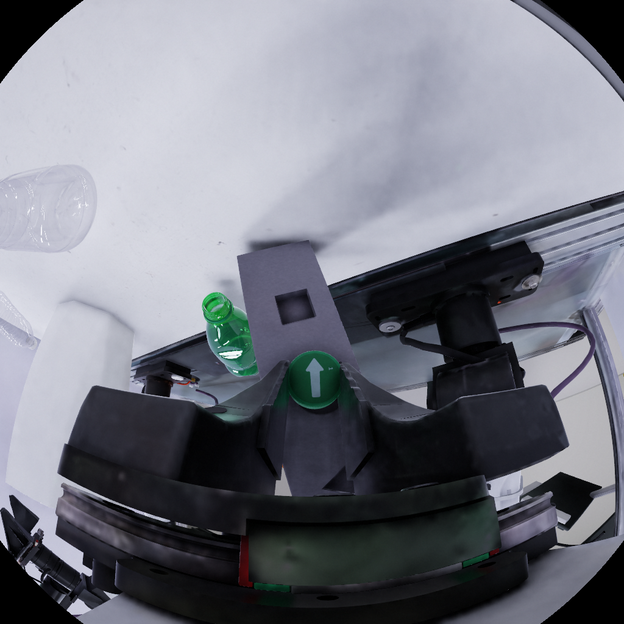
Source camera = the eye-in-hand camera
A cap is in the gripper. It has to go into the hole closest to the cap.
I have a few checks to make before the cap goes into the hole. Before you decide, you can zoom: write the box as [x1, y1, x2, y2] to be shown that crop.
[230, 320, 370, 460]
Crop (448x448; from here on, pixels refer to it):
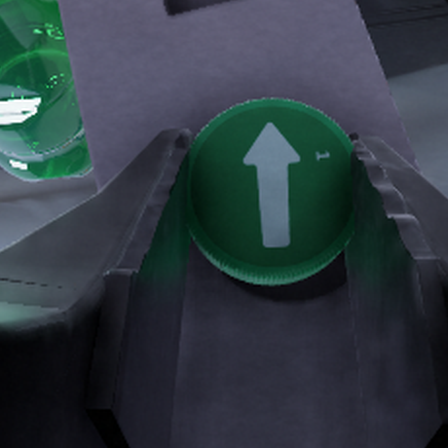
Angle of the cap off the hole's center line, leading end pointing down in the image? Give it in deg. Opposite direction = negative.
-6
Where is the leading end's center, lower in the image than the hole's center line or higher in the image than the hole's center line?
Lower
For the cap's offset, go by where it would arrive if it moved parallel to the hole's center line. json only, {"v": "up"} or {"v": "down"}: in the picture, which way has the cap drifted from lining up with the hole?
{"v": "down"}
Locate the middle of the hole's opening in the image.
(289, 214)
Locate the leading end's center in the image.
(270, 198)
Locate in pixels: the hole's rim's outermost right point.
(378, 212)
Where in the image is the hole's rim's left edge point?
(198, 213)
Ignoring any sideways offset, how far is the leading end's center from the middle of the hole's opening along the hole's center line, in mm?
Can't tell exactly when looking along the axis: about 6 to 24 mm. A side view would help.
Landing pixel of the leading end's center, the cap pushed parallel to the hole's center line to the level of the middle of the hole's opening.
(268, 220)
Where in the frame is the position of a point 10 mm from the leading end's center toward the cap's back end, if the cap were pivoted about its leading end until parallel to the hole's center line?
(272, 182)
